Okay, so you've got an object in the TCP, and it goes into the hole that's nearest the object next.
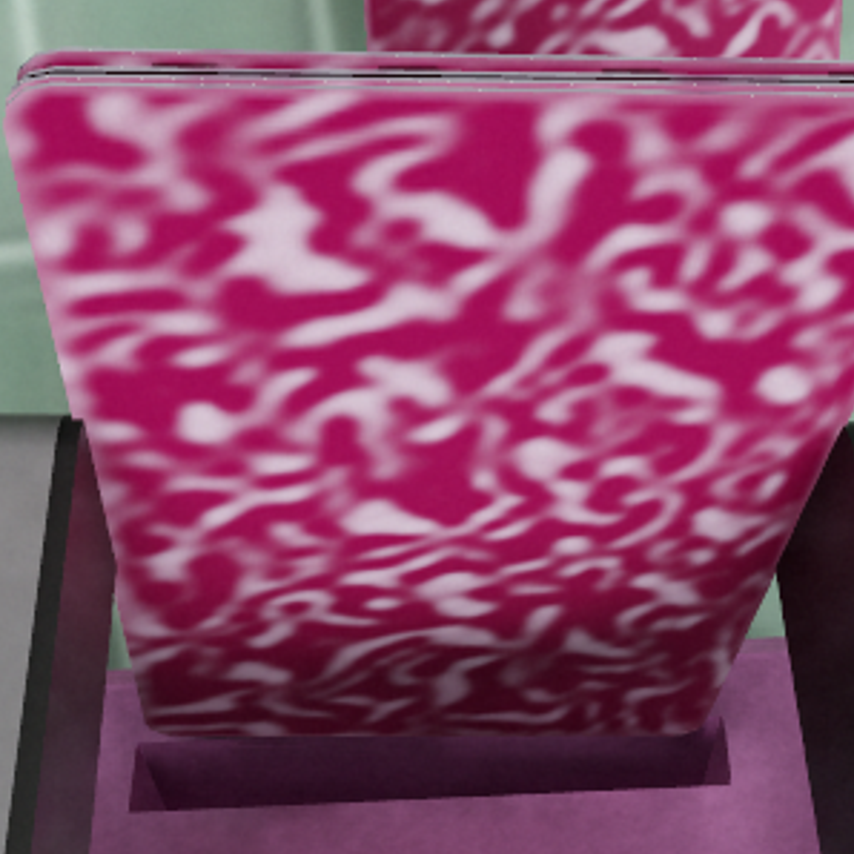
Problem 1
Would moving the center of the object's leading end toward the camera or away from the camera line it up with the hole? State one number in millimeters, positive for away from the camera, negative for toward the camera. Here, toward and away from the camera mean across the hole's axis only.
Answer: -2.2

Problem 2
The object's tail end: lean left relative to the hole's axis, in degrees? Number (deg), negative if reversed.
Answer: -5

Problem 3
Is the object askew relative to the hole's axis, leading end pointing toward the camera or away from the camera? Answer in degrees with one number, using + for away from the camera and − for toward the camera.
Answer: 1

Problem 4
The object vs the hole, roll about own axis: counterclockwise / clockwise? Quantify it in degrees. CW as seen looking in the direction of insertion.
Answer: Clockwise, 1°

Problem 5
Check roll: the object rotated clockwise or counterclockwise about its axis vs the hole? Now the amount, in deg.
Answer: Clockwise, 1°
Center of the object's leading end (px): (425, 727)
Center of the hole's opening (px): (428, 763)
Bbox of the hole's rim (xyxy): [128, 715, 734, 812]
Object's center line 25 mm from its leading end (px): (440, 611)
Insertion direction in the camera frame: [0.06, 0.61, 0.79]
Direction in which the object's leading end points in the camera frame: [-0.03, 0.60, 0.80]
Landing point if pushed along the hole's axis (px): (427, 744)
